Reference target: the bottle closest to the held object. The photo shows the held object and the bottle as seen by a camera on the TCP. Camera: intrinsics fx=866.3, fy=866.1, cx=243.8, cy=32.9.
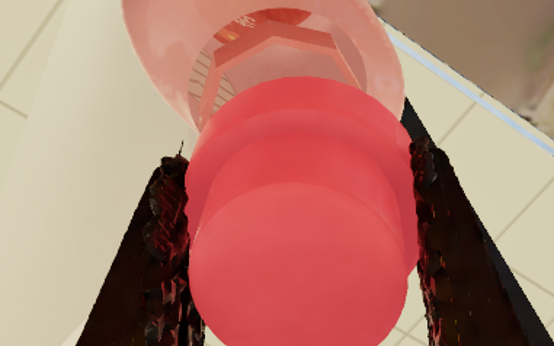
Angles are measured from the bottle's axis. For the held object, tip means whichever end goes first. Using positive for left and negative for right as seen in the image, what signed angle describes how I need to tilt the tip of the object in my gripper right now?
9°

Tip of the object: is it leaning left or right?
Right.

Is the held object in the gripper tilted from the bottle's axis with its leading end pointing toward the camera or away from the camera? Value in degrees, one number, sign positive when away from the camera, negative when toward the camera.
8

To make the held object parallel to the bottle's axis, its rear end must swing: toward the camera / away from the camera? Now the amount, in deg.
away, 8°

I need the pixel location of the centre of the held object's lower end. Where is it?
x=304, y=186

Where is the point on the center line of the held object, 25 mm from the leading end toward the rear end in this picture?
x=297, y=275

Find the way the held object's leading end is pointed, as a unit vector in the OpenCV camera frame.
[0.10, -0.28, 0.95]

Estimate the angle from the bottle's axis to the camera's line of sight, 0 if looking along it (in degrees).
28°

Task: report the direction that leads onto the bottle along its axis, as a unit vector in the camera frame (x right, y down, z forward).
[-0.09, -0.37, 0.92]

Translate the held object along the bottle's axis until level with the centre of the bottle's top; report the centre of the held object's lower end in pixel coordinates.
x=282, y=111

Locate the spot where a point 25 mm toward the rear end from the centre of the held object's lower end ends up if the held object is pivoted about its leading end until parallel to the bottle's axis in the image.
x=334, y=291
